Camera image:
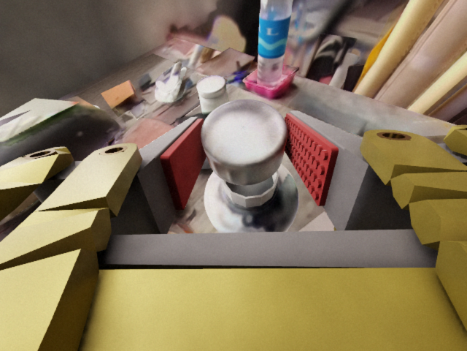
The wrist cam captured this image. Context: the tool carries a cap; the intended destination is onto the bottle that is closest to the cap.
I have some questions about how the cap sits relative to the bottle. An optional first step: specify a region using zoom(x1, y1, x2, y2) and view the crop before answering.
zoom(170, 100, 290, 220)
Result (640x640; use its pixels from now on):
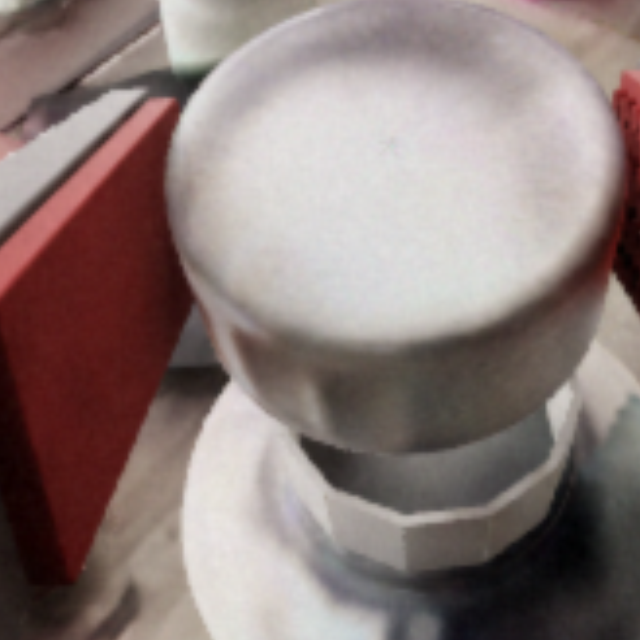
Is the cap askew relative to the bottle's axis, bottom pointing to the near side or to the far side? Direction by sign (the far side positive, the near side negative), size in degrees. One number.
4.7
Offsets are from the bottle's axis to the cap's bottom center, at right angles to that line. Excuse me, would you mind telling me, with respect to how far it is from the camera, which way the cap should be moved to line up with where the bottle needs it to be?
Nearer the camera
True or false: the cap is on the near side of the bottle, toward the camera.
False
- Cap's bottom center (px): [399, 274]
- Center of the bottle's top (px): [423, 383]
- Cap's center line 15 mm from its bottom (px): [397, 193]
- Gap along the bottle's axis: 19 mm
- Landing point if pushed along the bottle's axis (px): [404, 361]
